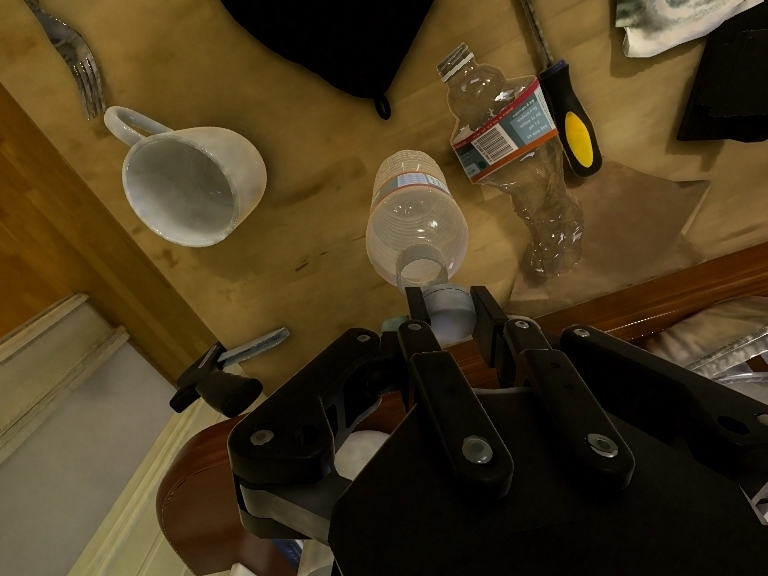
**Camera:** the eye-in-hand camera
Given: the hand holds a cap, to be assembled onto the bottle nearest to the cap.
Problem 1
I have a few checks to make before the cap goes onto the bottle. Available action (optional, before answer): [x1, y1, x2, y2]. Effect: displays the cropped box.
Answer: [370, 210, 520, 360]
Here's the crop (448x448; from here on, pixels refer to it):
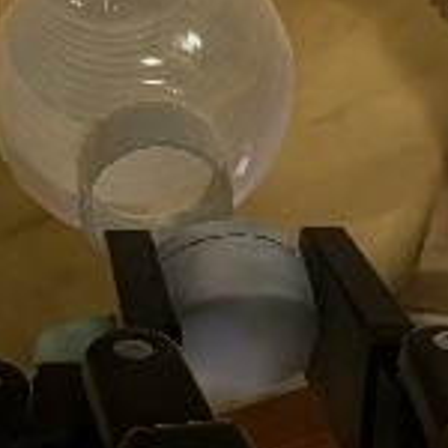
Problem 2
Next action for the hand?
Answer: Swing the cap's tail end 15.0° nearer to the camera, pivoting on its leading end. Shift the cap 0.0079 m to the left and 0.0070 m nearer to the camera. Then push it straight on.
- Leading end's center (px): (218, 277)
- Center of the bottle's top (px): (156, 209)
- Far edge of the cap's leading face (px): (226, 330)
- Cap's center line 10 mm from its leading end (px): (229, 325)
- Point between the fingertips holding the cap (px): (219, 279)
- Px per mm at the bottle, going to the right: 6.0
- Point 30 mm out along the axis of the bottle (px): (171, 310)
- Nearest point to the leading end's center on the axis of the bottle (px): (162, 249)
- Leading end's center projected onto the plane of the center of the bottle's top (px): (209, 235)
